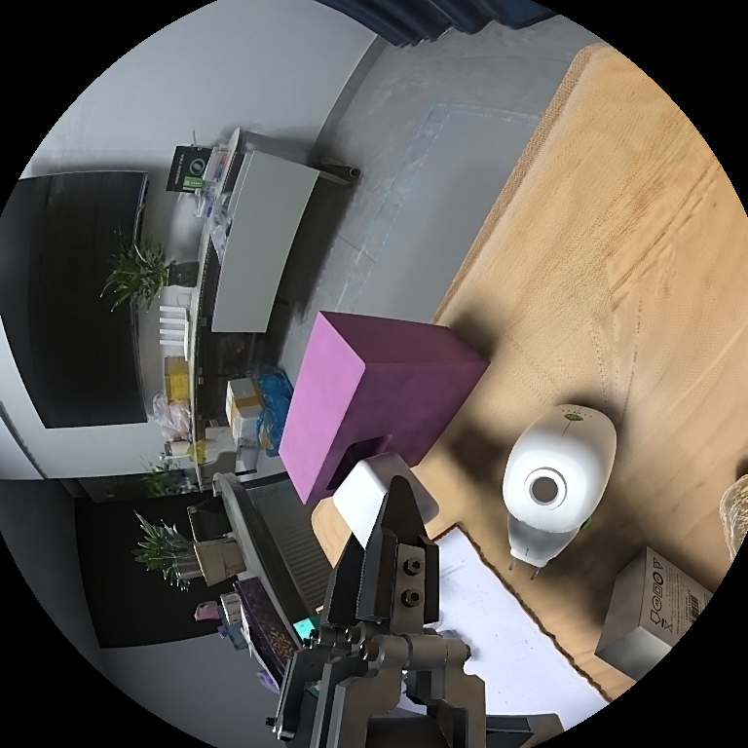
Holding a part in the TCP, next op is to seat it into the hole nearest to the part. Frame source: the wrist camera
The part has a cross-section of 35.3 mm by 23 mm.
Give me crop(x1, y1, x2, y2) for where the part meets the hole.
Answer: crop(280, 400, 420, 540)
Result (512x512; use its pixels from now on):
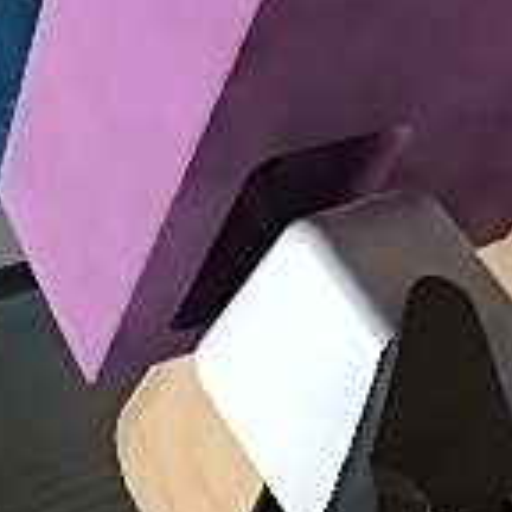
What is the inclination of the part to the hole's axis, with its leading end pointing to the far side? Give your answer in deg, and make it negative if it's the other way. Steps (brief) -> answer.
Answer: If it were straight, the part would be seen about 69° from end-on
It's seen about 73° from end-on
Its rear end leans 73 - 69 = 4° to the far side, so its leading end points to the near side
Final answer: -4
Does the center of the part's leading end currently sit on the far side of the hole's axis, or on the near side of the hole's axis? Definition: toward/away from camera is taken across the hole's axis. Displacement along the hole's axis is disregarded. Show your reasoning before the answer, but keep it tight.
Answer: Leading end at (295,266), hole at (288,235)
Gap along the axis ≈ 3.5 mm
Pushed straight in, it lands at (281,245)
Its miss has a component of 5.3 px to the far side
Scale that way ≈ 2.96 px/mm
Offset = 5.3 / 2.96 = 1.8 mm
Final answer: Far side
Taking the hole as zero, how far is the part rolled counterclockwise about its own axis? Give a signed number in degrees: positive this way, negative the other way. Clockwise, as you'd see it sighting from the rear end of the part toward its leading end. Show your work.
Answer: Across its leading end, its midline runs from (231,287) to (351,247)
Matched to the hole, that would run from (228,291) to (355,243)
So it's rolled about 6° clockwise
Final answer: -6
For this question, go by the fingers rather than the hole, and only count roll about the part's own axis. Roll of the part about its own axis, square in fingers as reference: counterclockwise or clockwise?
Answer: Clockwise
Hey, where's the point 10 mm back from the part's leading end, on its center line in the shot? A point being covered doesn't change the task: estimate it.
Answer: (338,328)
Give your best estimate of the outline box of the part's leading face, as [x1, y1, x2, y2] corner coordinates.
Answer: [183, 175, 410, 350]
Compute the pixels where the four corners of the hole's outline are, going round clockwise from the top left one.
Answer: (254,160), (420,120), (313,289), (165,336)
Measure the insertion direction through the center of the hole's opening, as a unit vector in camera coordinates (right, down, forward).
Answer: [-0.53, -0.61, 0.58]
